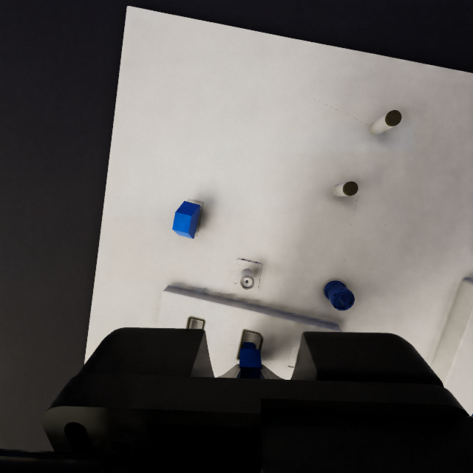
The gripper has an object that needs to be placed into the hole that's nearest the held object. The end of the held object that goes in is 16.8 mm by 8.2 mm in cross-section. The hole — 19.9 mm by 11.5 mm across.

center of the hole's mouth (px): [250, 346]
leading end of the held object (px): [249, 353]
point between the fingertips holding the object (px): [248, 370]
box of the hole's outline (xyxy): [239, 331, 260, 361]
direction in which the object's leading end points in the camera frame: [0.04, -0.16, 0.99]
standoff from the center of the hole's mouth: 0.3 mm
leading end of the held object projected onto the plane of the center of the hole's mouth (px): [249, 353]
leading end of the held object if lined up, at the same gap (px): [250, 347]
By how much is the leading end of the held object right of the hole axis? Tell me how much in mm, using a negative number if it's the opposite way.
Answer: -0.3
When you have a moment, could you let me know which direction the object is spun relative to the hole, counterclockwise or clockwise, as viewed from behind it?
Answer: Counterclockwise
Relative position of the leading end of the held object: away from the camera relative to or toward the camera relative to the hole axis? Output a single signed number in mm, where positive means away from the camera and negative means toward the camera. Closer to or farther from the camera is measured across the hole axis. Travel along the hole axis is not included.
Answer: 4.7
